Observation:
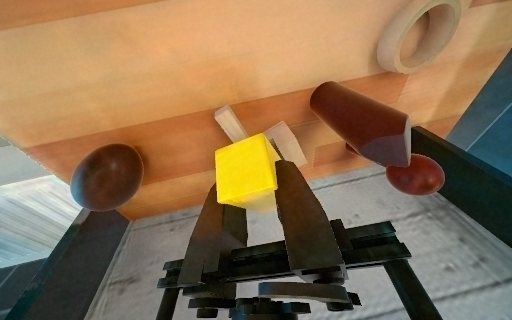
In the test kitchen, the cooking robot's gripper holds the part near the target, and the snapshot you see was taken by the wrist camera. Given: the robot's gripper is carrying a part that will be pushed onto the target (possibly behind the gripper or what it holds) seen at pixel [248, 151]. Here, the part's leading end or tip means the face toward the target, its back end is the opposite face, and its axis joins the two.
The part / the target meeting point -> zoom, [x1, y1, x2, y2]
[150, 40, 320, 210]
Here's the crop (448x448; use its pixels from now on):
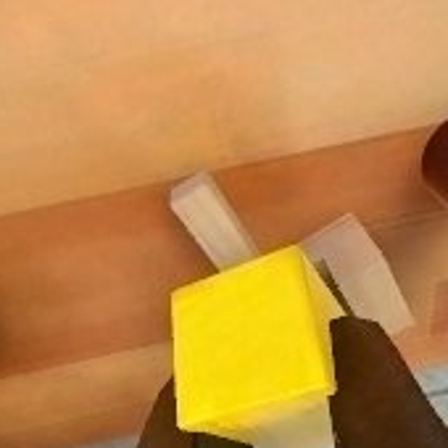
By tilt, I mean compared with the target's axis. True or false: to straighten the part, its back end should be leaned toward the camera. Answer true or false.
true
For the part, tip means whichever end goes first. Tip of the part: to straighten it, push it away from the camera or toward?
Away
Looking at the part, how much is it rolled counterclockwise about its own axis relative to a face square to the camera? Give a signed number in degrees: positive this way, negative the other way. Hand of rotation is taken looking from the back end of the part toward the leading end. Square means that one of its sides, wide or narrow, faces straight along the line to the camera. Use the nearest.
18
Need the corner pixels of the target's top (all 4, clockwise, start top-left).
(168, 207), (207, 183), (322, 356), (293, 370)
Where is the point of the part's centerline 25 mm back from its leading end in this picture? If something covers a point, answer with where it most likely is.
(302, 413)
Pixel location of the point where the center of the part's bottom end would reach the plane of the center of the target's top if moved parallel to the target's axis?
(276, 289)
